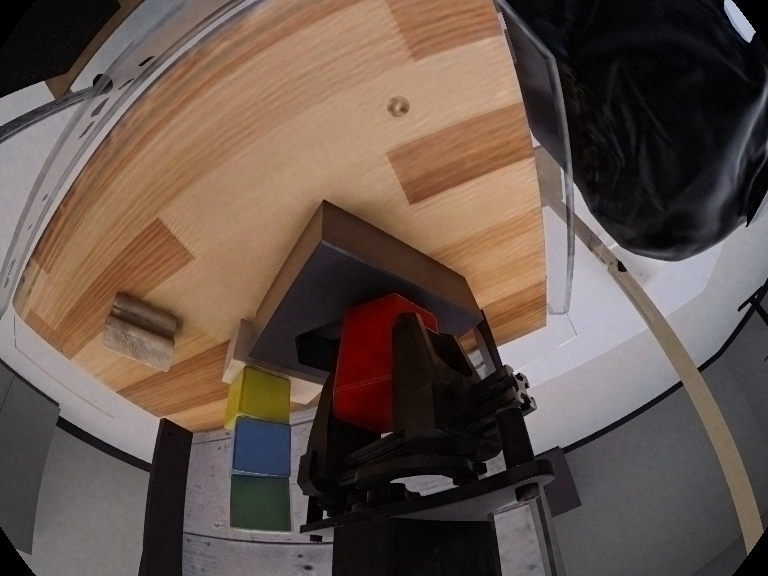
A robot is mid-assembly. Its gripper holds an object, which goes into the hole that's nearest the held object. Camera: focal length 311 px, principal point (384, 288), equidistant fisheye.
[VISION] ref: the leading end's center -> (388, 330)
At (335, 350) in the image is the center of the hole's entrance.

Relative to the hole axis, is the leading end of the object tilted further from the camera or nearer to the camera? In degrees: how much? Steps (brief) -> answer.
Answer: Leading end at (388, 330)
30 mm back along its center line: (388, 387)
If it were straight, that would be at (399, 390)
The difference has a component of 3.5 px nearer to the camera
At about 1.24 px/mm, that's 3.5 / 1.24 = 2.8 mm
Its back end leans asin(2.8 / 30) = 5° that way, so its leading end points further from the camera
=> Further, 5°
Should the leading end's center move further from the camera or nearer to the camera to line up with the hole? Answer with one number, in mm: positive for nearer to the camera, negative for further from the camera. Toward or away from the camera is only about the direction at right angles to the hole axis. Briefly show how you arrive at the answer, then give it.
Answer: Leading end at (388, 330), hole at (335, 350)
Gap along the axis ≈ 6.9 mm
Pushed straight in, it lands at (386, 318)
Its miss has a component of 26.5 px nearer to the camera
Scale that way ≈ 1.31 px/mm
Offset = 26.5 / 1.31 = 20.2 mm
=> -20.2
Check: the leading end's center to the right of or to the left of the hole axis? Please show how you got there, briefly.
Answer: Leading end at (388, 330), hole at (335, 350)
Gap along the axis ≈ 6.9 mm
Pushed straight in, it lands at (386, 318)
Its miss has a component of 53.3 px to the right
Scale that way ≈ 2.11 px/mm
Offset = 53.3 / 2.11 = 25.3 mm
=> Right
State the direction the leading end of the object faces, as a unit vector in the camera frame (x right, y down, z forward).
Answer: [0.01, -0.61, 0.79]
